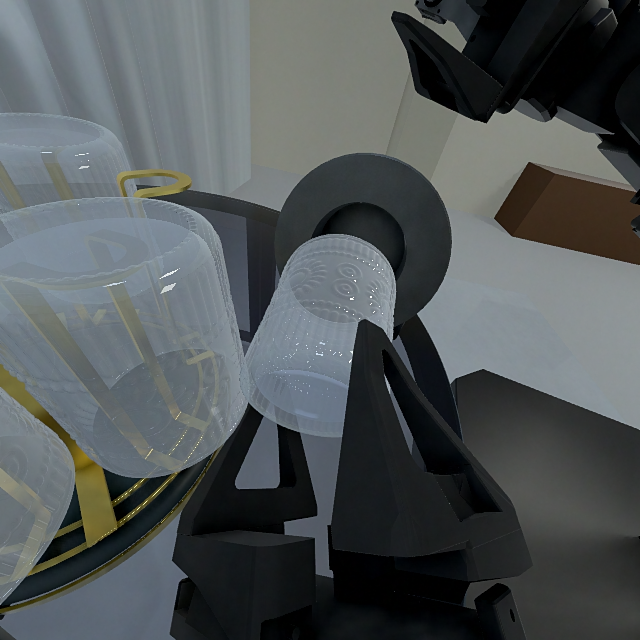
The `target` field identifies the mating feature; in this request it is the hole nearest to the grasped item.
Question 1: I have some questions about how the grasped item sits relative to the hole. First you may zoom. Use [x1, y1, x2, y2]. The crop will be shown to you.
[230, 150, 520, 440]
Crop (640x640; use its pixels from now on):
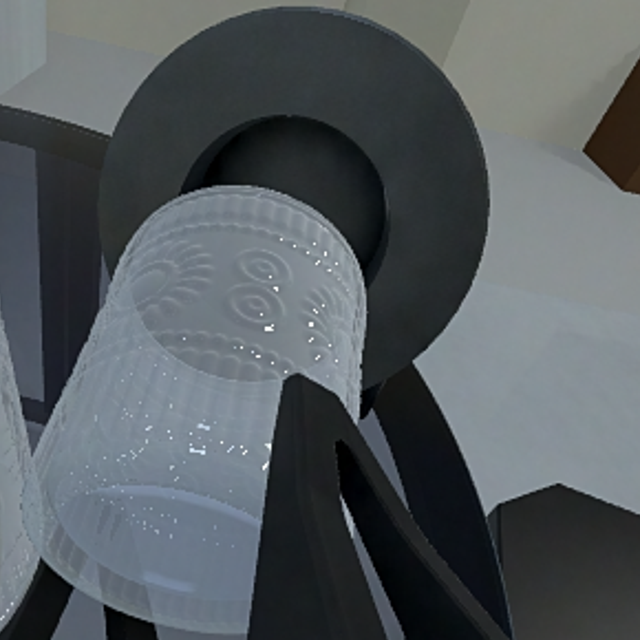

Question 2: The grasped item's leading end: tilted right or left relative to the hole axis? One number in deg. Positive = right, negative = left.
-2

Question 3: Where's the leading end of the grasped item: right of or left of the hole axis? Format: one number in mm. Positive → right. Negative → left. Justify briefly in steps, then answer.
Leading end at (239, 298), hole at (277, 232)
Gap along the axis ≈ 46.4 mm
Pushed straight in, it lands at (260, 266)
Its miss has a component of 14.8 px left
Scale that way ≈ 2.55 px/mm
Offset = 14.8 / 2.55 = 5.8 mm
=> -5.8

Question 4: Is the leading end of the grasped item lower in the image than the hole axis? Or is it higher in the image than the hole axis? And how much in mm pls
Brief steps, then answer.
Leading end at (239, 298), hole at (277, 232)
Gap along the axis ≈ 46.4 mm
Pushed straight in, it lands at (260, 266)
Its miss has a component of 35.0 px down in the image
Scale that way ≈ 2.56 px/mm
Offset = 35.0 / 2.56 = 13.7 mm
=> lower, 13.7 mm

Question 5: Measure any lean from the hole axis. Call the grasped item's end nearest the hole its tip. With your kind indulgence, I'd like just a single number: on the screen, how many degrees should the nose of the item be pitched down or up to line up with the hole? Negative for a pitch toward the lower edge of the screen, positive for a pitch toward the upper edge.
-19°

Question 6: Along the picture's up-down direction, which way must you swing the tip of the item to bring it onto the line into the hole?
Downward
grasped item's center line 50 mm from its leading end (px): (212, 408)
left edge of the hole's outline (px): (174, 227)
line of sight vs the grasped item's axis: 36°
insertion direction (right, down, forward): [0.24, -0.39, 0.89]
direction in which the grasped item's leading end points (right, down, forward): [0.19, -0.68, 0.71]
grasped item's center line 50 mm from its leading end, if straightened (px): (203, 353)
